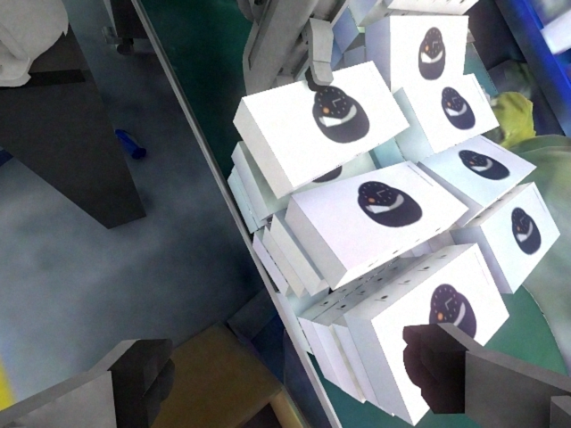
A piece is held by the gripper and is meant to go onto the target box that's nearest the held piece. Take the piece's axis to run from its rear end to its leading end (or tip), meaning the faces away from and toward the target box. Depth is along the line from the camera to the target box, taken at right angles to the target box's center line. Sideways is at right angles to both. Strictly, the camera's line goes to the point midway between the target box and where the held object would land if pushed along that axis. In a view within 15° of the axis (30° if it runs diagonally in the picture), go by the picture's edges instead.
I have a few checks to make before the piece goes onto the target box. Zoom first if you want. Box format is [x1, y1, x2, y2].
[210, 50, 470, 310]
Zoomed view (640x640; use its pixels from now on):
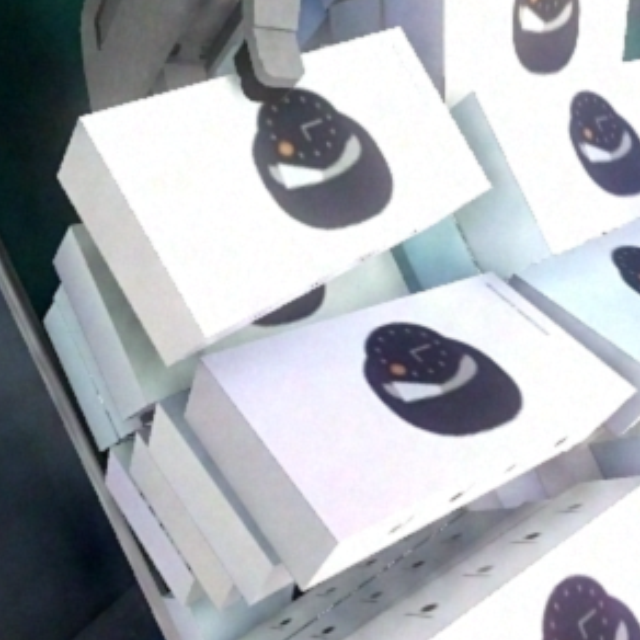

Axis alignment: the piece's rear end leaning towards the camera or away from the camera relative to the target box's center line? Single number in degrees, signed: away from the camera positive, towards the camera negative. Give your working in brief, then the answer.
Leading end at x=271, y=204
30 mm back along its center line: x=312, y=163
If it were straight, that would be at x=313, y=163
The difference has a component of 0.8 px towards the camera
At about 1.89 px/mm, that's 0.8 / 1.89 = 0.4 mm
Its rear end leans asin(0.4 / 30) = 1° that way, so its leading end points away from the camera
Final answer: -1

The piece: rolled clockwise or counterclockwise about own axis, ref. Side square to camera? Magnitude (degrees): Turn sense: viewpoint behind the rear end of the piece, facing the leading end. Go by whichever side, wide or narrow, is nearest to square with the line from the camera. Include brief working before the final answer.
Across its leading end, its midline runs from x=223, y=122 to x=318, y=286
Square to the camera, that would run from x=205, y=132 to x=334, y=273
So it's rolled about 16° clockwise
Final answer: 16° clockwise

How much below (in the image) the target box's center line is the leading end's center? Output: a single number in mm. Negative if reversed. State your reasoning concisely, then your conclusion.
Leading end at x=271, y=204, target box at x=262, y=267
Gap along the axis ≈ 27.8 mm
Pushed straight on, it lands at x=239, y=235
Its miss has a component of 39.6 px up in the image
Scale that way ≈ 2.2 px/mm
Offset = 39.6 / 2.2 = 18.0 mm
Final answer: -18.0

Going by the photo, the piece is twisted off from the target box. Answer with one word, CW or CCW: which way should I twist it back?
CW

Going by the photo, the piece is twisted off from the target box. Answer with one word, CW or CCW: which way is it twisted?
CCW

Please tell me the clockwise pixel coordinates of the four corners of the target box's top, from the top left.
x=69, y=224, x=350, y=162, x=413, y=300, x=147, y=405

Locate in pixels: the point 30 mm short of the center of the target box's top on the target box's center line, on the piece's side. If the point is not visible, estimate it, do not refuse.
x=300, y=236
